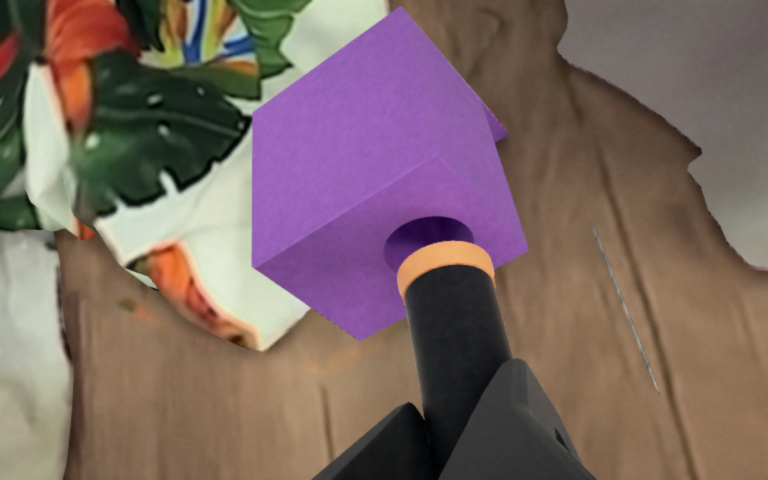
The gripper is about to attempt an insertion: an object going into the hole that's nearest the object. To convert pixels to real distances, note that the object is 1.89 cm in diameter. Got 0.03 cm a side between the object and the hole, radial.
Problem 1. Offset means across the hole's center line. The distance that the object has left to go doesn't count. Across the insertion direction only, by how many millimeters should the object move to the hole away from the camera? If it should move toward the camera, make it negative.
+6 mm

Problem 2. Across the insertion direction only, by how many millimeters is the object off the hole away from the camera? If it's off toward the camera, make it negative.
-6 mm

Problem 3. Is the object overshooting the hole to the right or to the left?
right

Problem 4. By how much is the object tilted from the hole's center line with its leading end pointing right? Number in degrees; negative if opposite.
0
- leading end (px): (444, 271)
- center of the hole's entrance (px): (428, 248)
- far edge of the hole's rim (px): (435, 277)
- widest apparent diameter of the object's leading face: 96 px
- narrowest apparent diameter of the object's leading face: 60 px
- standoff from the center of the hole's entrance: 12 mm
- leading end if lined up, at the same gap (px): (437, 290)
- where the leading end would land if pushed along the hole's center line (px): (435, 229)
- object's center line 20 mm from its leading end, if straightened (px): (462, 354)
